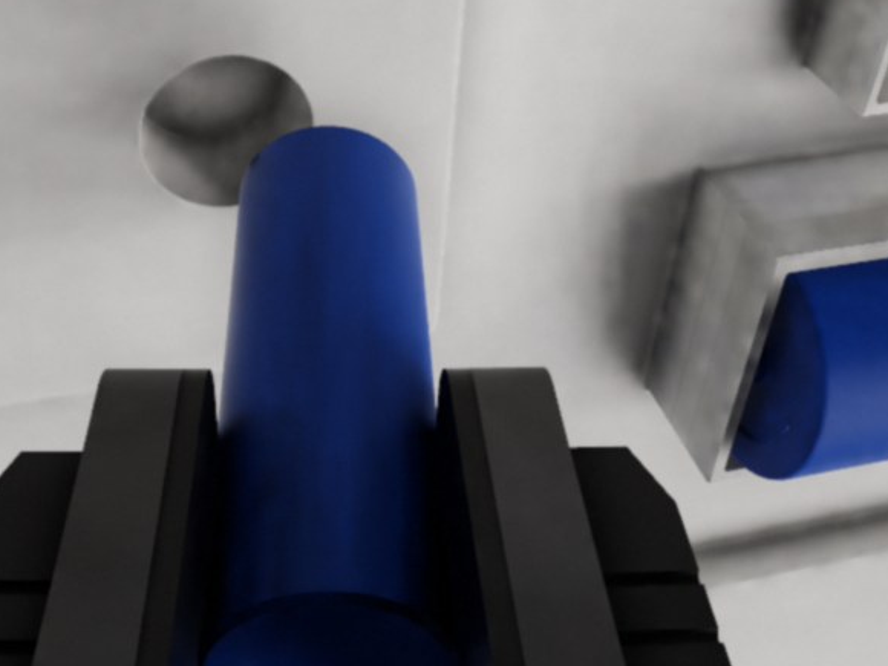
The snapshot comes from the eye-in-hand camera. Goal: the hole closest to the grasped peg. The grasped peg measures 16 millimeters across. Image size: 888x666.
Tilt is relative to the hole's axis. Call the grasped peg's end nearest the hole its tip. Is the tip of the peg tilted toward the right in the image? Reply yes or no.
yes

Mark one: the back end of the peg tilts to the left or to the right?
left

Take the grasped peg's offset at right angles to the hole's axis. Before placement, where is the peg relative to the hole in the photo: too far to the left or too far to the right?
It's too far to the right.

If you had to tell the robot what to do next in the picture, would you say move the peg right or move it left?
I'd say move it left.

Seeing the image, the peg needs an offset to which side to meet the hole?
The left
